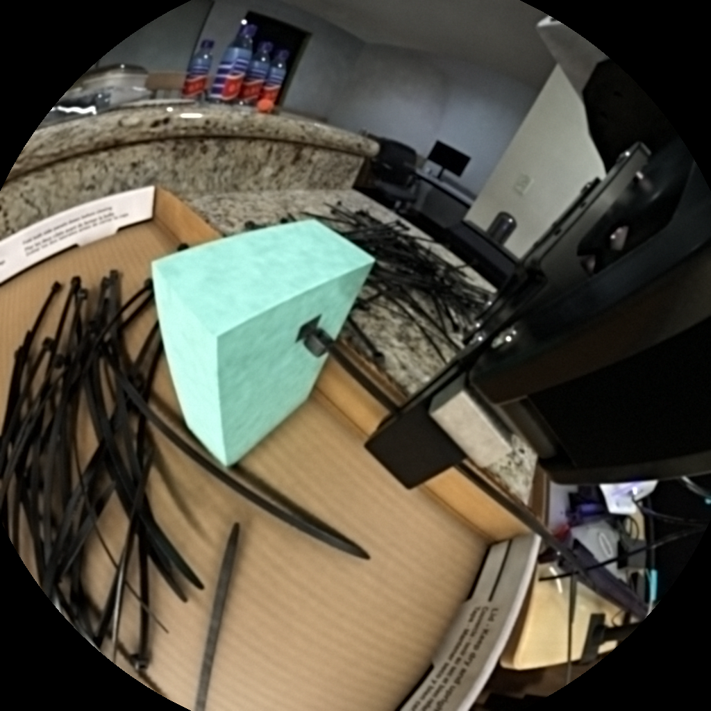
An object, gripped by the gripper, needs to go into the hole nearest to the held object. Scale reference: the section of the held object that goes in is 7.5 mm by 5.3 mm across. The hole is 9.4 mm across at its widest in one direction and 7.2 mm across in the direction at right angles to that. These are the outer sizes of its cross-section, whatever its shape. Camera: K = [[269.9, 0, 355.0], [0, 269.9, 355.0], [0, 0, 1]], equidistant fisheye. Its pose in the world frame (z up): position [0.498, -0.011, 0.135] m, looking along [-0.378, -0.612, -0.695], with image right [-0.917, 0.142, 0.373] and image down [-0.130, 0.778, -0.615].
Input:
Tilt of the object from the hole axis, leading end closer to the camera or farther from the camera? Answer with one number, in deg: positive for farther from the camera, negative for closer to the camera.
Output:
-2

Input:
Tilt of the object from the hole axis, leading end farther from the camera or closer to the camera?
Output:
Closer

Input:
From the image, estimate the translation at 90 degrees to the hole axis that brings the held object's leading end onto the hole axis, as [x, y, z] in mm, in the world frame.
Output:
[1.1, 1.1, 3.2]

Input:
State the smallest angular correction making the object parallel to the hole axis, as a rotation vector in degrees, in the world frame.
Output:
[3, 3, 1]

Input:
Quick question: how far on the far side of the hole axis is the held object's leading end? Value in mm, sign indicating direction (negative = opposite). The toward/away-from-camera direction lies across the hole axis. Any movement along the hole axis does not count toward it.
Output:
3.4

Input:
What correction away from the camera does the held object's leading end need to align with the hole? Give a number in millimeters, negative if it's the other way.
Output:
-3.4

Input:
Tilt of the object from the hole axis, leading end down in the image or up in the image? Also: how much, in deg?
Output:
3 deg up

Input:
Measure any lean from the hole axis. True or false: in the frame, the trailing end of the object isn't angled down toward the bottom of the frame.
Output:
False

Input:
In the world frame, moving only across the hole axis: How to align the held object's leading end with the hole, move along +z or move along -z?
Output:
+z

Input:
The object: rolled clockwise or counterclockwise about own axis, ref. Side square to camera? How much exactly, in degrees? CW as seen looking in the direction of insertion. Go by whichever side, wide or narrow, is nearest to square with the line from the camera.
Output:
33 deg counterclockwise

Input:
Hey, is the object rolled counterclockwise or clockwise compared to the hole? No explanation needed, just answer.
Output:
Clockwise

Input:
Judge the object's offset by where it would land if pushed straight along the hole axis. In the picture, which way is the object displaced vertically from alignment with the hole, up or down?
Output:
Down

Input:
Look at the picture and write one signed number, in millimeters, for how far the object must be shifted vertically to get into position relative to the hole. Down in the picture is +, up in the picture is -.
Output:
-1.0 mm

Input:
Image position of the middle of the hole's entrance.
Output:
[308, 328]

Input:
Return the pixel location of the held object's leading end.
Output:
[311, 334]

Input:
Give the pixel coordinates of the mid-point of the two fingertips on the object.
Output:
[395, 453]

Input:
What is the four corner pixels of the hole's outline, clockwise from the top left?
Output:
[301, 326], [321, 313], [315, 330], [295, 342]

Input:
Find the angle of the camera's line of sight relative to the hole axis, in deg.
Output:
70

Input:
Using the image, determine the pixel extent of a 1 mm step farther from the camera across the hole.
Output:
1.1

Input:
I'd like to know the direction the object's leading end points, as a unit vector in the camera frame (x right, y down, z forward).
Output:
[-0.73, -0.67, 0.11]

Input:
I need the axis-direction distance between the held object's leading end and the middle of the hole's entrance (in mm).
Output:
0.8

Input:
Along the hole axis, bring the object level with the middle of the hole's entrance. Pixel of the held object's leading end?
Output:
[309, 333]
